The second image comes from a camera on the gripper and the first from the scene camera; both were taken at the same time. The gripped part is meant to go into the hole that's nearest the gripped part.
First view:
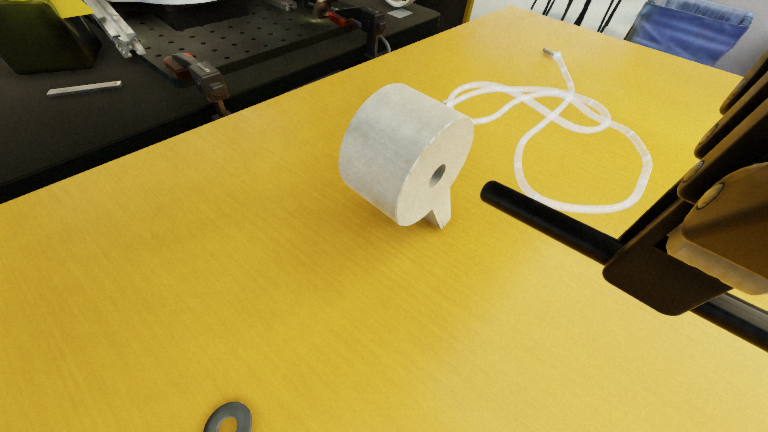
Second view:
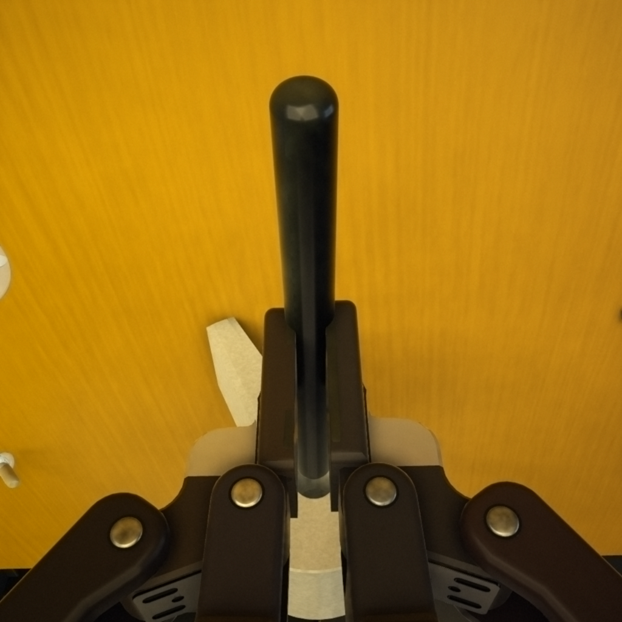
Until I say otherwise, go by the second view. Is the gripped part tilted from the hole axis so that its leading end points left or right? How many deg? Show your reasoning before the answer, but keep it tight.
Leading end at (313, 466)
50 mm back along its center line: (311, 371)
If it were straight, that would be at (307, 351)
The difference has a component of 2.4 px right
At about 4.4 px/mm, that's 2.4 / 4.4 = 0.5 mm
Its tail end leans asin(0.5 / 50) = 1° that way, so its leading end points left
So: 1° left

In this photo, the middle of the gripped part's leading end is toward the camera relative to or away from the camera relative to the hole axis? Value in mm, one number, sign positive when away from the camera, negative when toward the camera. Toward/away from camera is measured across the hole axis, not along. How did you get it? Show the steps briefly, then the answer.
The second view: leading end at (313, 466), hole at (314, 480)
The first view: leading end at (483, 188), hole at (437, 176)
Let g be the gap along the axis, d the offset away from the second view's camera, and s the offset to the right in the second view
s ≈ 0.1 mm
In the second view it looks 3.8 mm out along the axis: 0.5 g + 0.87 d = 3.8
In the first view it looks 19.3 mm out along the axis: 0.94 g + 0.24 d - 0.23 s = 19.3
Solving: g = 22.8 mm, d = -8.7 mm
So: -8.7

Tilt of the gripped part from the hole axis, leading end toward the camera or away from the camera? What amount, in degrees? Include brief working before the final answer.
Leading end at (313, 466)
50 mm back along its center line: (311, 371)
If it were straight, that would be at (307, 351)
The difference has a component of 18.7 px toward the camera
At about 3.4 px/mm, that's 18.7 / 3.4 = 5.5 mm
Its tail end leans asin(5.5 / 50) = 6° that way, so its leading end points away from the camera
So: 6° away
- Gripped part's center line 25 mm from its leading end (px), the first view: (541, 217)
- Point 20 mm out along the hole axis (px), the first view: (472, 198)
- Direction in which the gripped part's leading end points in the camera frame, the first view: [-0.72, -0.49, 0.48]
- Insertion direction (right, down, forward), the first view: [-0.73, -0.56, 0.39]
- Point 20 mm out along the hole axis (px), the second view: (312, 445)
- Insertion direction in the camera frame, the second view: [0.03, 0.69, 0.72]
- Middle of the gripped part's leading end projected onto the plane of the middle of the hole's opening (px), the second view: (315, 505)
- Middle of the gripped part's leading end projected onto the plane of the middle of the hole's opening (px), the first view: (440, 162)

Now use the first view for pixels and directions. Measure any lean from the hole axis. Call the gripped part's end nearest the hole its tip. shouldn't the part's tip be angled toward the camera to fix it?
yes

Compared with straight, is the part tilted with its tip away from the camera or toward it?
It's tilted with its tip away from the camera.

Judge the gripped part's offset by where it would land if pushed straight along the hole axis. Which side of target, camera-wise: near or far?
Near.

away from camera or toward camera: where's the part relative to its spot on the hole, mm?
toward camera, 6.1 mm
